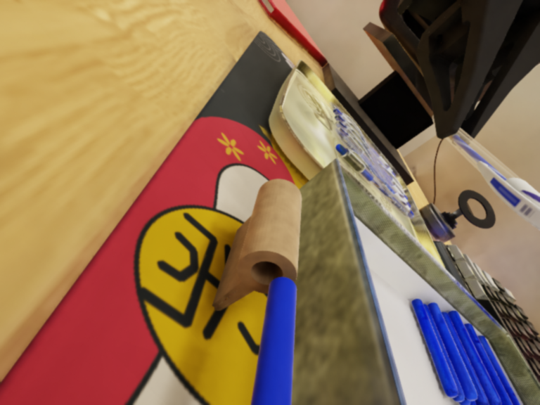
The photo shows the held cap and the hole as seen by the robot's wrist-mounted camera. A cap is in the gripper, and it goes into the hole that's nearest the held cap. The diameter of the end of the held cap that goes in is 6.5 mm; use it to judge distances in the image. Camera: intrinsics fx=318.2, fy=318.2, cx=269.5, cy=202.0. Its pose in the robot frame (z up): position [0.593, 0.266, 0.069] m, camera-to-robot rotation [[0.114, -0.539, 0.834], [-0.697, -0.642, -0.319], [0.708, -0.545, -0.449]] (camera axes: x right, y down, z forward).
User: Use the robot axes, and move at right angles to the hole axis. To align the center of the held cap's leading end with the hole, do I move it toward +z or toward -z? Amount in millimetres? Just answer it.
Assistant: -z, 2.9 mm
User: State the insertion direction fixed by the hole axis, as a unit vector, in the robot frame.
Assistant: [1.00, 0.00, 0.00]
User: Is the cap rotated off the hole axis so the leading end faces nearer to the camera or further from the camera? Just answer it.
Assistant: Further
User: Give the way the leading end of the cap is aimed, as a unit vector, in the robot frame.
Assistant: [1.00, -0.04, -0.05]
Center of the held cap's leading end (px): (282, 286)
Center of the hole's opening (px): (266, 273)
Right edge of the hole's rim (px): (283, 275)
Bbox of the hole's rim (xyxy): [250, 261, 282, 284]
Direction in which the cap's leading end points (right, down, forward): [0.11, -0.48, 0.87]
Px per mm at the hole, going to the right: 4.1
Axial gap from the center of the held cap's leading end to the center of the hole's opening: 3.6 mm
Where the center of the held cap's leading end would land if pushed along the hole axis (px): (284, 275)
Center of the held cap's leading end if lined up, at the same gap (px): (264, 284)
